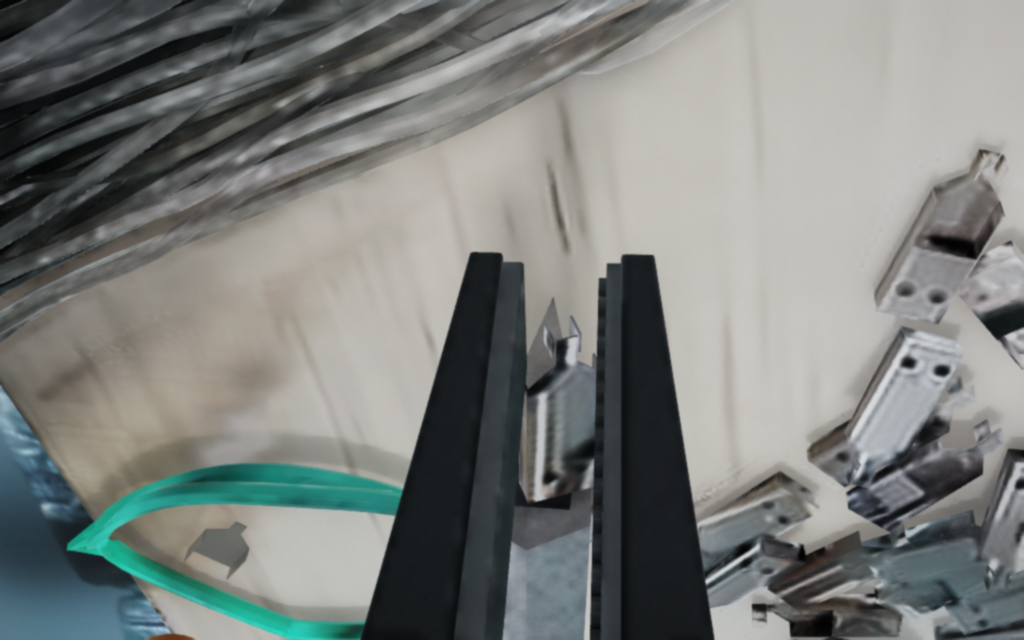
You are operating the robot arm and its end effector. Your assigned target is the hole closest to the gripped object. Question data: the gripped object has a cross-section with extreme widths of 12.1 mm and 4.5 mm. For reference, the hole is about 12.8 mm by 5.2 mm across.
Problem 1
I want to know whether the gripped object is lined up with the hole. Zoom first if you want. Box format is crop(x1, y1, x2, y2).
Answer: crop(390, 290, 690, 590)
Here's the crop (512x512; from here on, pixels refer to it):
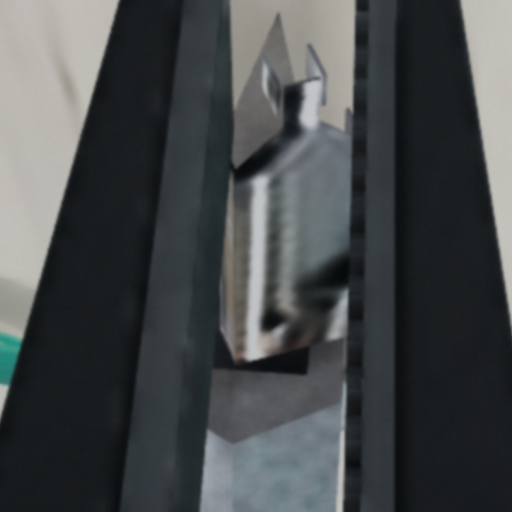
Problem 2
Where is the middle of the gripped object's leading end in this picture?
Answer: (288, 331)
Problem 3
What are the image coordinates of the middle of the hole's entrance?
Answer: (242, 348)
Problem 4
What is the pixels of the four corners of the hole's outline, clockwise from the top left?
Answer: (179, 323), (310, 332), (307, 375), (173, 365)
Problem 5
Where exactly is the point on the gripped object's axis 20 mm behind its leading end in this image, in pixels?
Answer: (291, 188)
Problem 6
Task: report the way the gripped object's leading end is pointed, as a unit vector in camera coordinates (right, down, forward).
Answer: [0.02, 0.73, 0.68]
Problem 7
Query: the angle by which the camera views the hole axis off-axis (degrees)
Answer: 38°
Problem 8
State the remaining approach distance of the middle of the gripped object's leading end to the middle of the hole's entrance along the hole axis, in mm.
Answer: 2.8 mm
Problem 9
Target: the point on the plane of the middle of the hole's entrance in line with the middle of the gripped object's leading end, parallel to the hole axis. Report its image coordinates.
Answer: (288, 350)
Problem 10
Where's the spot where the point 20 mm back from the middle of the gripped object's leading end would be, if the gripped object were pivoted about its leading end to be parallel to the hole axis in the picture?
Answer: (292, 188)
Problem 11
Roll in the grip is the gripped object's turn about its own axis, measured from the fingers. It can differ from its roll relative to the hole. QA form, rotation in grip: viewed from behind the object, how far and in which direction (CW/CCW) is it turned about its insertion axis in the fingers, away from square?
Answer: 21° CCW
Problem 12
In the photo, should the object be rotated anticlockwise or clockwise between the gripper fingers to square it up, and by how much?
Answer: It should be rotated 21° clockwise between the fingers.
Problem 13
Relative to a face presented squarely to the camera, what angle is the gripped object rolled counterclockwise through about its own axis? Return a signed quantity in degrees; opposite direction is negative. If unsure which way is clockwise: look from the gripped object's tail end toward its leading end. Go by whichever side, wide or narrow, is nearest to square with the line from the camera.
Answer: 20
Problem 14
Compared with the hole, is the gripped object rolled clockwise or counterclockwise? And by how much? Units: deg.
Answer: counterclockwise, 23°
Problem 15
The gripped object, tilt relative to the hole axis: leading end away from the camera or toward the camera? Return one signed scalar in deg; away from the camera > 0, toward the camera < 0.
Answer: 0
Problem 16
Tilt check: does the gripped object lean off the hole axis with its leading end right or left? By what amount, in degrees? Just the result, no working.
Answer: 0°
